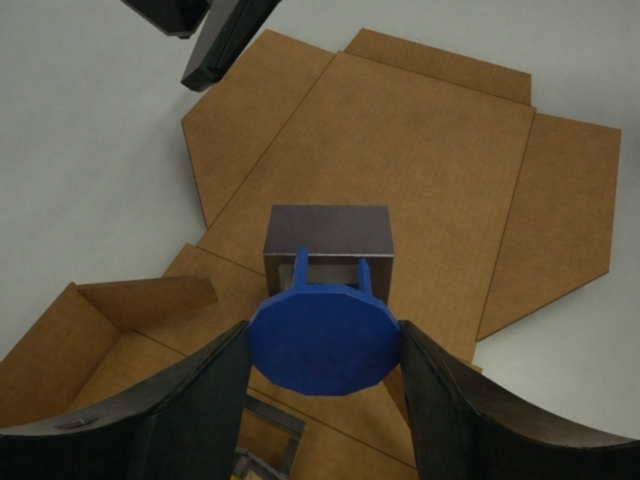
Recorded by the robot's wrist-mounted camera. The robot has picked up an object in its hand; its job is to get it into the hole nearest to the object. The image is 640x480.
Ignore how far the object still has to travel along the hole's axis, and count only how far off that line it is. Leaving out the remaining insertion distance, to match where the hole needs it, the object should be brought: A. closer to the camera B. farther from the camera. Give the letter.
B

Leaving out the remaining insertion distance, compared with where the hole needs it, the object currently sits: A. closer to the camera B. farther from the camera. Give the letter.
A

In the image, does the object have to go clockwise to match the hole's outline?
No.

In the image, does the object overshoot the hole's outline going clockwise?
Yes.

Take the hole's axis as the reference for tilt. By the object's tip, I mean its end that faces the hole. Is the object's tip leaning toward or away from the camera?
It's leaning away from the camera.

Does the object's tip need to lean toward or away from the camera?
It needs to lean toward the camera.
